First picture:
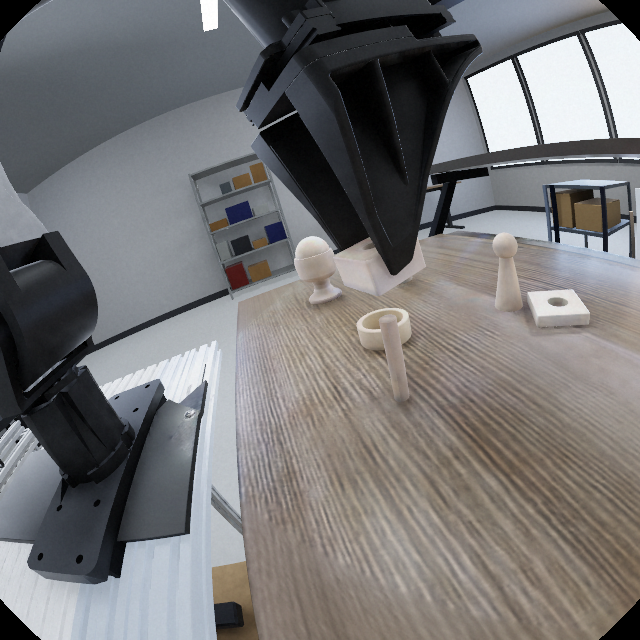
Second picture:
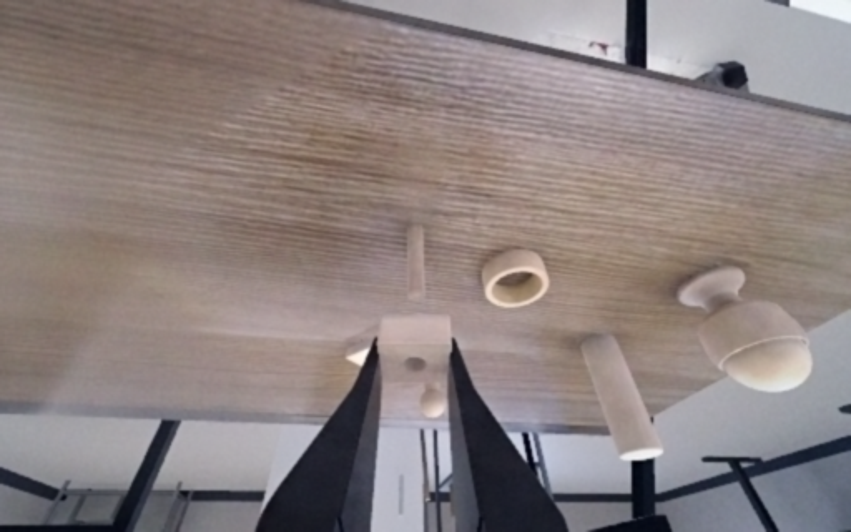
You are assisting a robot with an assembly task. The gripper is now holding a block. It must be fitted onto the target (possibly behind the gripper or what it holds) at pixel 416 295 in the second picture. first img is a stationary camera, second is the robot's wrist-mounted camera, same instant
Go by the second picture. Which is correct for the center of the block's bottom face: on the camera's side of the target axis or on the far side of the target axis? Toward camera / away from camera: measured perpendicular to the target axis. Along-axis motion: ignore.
Far side
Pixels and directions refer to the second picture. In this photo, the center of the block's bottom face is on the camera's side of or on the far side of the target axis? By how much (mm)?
2.4 mm to the far side
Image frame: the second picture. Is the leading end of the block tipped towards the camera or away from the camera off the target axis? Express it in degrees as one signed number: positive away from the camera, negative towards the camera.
7.2
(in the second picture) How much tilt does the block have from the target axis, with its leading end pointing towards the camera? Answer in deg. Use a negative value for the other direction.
-7.2
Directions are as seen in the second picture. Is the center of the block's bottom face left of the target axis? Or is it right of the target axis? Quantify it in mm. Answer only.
0.7 mm left
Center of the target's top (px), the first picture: (387, 318)
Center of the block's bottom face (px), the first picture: (383, 276)
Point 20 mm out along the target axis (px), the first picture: (378, 278)
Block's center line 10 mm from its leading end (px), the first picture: (376, 256)
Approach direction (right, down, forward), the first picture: [0.28, 0.89, 0.37]
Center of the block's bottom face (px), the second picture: (414, 335)
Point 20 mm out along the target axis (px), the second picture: (416, 331)
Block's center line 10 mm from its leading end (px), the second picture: (414, 353)
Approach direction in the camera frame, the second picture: [-0.03, -0.73, 0.68]
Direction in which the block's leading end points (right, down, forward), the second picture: [-0.02, -0.64, 0.77]
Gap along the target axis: 20.5 mm
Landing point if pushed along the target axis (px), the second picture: (414, 298)
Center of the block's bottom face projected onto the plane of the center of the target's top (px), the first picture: (392, 316)
